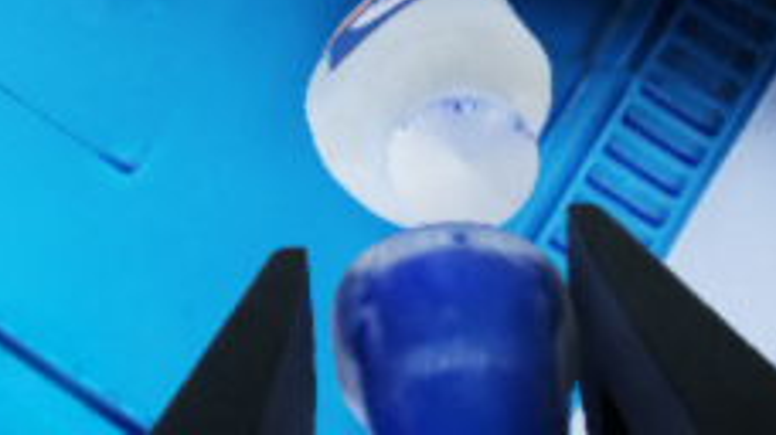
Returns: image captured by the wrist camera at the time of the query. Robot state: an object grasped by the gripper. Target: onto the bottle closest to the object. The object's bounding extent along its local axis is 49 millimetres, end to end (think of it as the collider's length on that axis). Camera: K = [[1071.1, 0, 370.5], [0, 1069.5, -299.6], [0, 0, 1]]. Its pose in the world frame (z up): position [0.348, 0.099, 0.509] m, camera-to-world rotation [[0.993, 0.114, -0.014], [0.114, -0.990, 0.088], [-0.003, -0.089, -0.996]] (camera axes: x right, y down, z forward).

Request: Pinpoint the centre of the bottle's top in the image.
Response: [462, 162]
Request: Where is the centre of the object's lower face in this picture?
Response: [449, 312]
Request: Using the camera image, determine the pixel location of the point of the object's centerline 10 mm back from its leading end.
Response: [465, 405]
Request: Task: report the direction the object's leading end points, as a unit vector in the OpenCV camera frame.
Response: [-0.06, -0.25, 0.97]
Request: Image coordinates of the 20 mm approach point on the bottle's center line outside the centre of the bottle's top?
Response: [479, 230]
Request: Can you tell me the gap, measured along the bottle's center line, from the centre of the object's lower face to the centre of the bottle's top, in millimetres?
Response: 25 mm
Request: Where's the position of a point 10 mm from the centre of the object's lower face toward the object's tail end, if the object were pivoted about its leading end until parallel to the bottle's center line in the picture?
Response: [457, 368]
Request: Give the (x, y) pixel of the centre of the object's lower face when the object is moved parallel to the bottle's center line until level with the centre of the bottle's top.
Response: [434, 210]
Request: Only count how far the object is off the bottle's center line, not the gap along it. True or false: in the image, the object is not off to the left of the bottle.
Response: False
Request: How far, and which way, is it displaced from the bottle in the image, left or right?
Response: 4 mm left
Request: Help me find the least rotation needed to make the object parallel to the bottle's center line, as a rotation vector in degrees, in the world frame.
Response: [-19, -6, 0]
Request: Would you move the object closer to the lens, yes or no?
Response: Yes
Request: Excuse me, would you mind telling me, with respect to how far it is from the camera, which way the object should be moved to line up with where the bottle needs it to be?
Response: Nearer the camera
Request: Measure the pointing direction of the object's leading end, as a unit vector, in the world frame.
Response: [-0.11, 0.32, -0.94]
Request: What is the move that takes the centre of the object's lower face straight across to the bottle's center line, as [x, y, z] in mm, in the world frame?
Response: [2.7, 5.8, 0.0]
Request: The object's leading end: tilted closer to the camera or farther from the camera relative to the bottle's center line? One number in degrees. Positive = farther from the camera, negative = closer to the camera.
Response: -20
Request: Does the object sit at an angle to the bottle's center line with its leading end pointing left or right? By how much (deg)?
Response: 0°
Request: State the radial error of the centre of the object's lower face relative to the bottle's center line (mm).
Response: 6 mm
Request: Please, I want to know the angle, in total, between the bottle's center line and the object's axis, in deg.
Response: 20°
